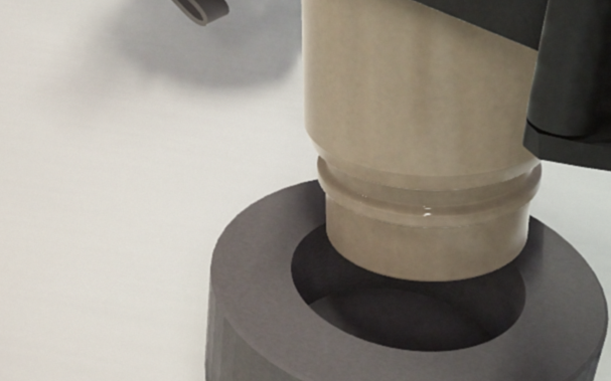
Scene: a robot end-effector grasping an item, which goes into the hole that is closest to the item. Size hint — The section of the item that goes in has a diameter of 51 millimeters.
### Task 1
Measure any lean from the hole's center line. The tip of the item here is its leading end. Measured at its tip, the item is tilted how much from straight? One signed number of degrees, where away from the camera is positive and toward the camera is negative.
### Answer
-3°

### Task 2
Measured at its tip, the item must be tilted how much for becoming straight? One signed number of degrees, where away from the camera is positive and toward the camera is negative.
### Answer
+3°

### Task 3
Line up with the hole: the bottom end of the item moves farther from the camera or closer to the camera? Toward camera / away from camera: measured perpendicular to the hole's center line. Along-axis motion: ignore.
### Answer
Closer

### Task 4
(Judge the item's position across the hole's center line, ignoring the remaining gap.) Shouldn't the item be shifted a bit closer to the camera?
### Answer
Yes

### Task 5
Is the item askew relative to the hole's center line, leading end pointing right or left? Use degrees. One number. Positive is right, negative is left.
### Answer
6

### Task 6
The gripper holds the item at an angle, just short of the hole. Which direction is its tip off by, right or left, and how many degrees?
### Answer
Right, 6 degrees
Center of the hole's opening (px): (407, 275)
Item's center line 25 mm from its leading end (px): (429, 133)
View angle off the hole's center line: 55°
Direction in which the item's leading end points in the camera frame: [0.04, 0.88, 0.47]
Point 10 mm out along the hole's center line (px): (413, 240)
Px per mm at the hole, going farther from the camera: 2.5
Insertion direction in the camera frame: [-0.06, 0.84, 0.53]
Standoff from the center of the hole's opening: 4.1 mm
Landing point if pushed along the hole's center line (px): (423, 243)
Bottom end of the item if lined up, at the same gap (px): (410, 261)
